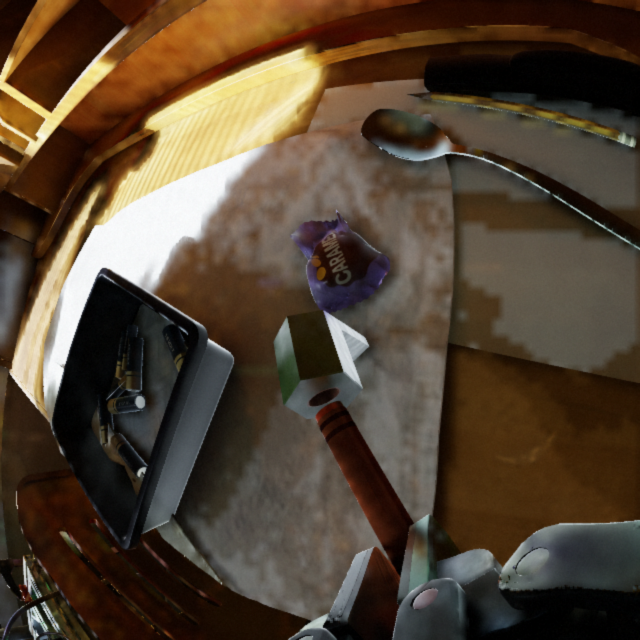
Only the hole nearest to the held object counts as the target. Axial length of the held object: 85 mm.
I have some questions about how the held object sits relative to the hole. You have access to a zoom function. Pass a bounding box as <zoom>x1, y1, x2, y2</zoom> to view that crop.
<zoom>210, 330, 410, 530</zoom>
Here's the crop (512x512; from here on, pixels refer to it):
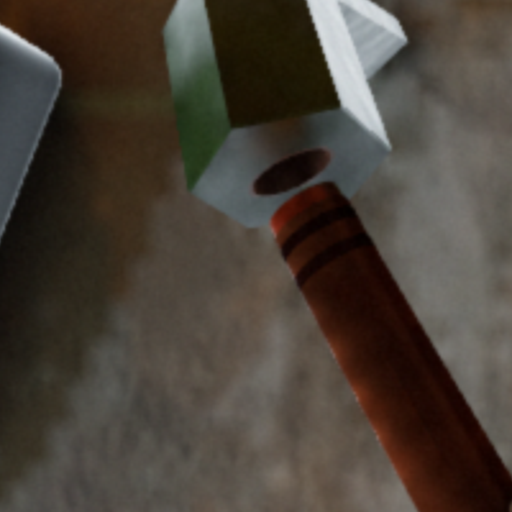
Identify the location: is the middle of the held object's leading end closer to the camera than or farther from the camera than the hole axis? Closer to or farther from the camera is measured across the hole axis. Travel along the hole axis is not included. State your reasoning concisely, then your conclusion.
Leading end at (301, 202), hole at (291, 173)
Gap along the axis ≈ 4.3 mm
Pushed straight in, it lands at (294, 178)
Its miss has a component of 6.2 px farther from the camera
Scale that way ≈ 3.79 px/mm
Offset = 6.2 / 3.79 = 1.6 mm
Answer: Farther
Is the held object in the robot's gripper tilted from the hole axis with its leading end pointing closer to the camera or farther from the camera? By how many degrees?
Closer, 3°
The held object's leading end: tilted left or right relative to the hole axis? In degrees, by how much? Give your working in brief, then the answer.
Leading end at (301, 202)
30 mm back along its center line: (398, 380)
If it were straight, that would be at (353, 393)
The difference has a component of 47.7 px right
At about 7.96 px/mm, that's 47.7 / 7.96 = 6.0 mm
Its rear end leans asin(6.0 / 30) = 12° that way, so its leading end points left
Answer: Left, 12°
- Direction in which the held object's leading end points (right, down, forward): [-0.40, -0.63, 0.67]
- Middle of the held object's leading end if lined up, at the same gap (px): (297, 197)
